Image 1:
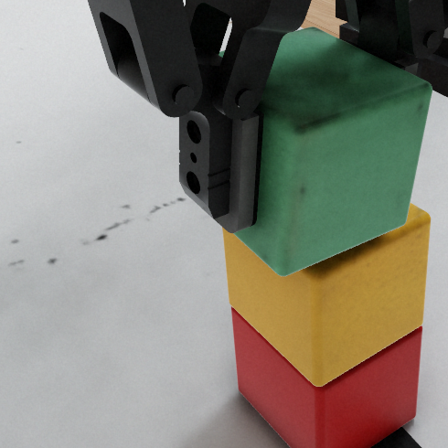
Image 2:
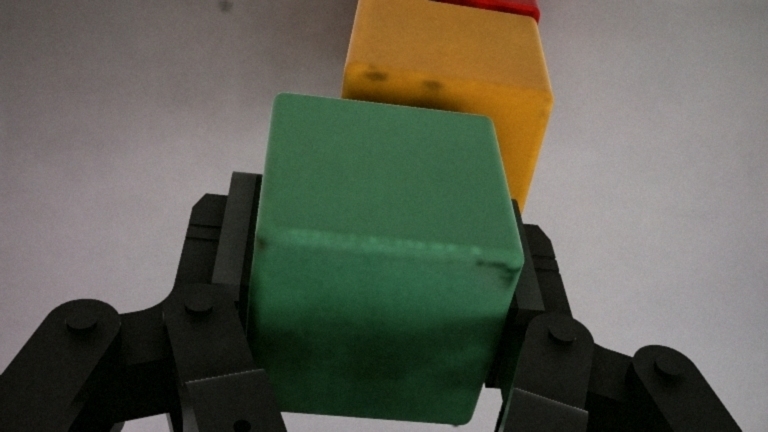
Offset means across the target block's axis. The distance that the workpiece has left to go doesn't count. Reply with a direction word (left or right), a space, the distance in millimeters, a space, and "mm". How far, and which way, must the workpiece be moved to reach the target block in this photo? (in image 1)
right 9 mm
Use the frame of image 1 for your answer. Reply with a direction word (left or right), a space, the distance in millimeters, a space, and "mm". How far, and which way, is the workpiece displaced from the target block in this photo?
left 9 mm
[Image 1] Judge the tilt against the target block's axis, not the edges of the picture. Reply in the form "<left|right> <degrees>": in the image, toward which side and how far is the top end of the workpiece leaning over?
right 6
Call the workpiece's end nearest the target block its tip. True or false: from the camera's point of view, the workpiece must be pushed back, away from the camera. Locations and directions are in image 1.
True
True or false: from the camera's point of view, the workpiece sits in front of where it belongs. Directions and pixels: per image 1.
True
